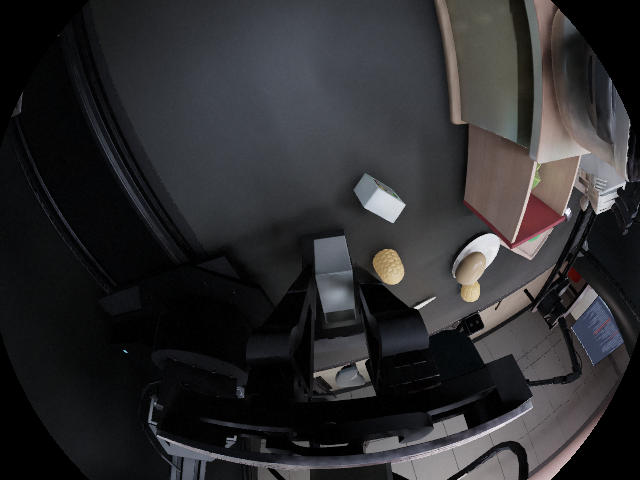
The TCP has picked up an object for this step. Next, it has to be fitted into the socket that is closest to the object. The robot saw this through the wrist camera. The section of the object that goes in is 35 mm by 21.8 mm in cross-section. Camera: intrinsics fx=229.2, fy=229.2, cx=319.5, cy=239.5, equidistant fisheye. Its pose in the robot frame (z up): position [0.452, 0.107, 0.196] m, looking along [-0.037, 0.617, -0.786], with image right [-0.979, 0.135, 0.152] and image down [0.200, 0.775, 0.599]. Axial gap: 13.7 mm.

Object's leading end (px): (336, 291)
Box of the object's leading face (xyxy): [321, 272, 355, 313]
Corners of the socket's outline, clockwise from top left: (321, 285), (349, 281), (357, 318), (325, 323)
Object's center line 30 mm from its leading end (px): (332, 261)
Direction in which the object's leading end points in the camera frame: [0.14, 0.79, 0.59]
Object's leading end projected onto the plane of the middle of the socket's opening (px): (338, 303)
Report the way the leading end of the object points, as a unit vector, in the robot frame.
[0.00, 1.00, 0.03]
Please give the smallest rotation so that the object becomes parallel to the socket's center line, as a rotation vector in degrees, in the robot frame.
[-2, 0, 0]
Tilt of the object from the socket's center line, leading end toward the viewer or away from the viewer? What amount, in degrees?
Toward, 1.6°
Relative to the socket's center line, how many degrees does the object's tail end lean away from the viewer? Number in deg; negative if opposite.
1.6
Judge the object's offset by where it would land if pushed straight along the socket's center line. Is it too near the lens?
Yes
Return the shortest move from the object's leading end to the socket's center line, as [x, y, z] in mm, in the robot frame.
[-0.3, 0.0, -1.5]
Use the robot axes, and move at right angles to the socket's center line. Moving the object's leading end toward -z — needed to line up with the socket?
Yes
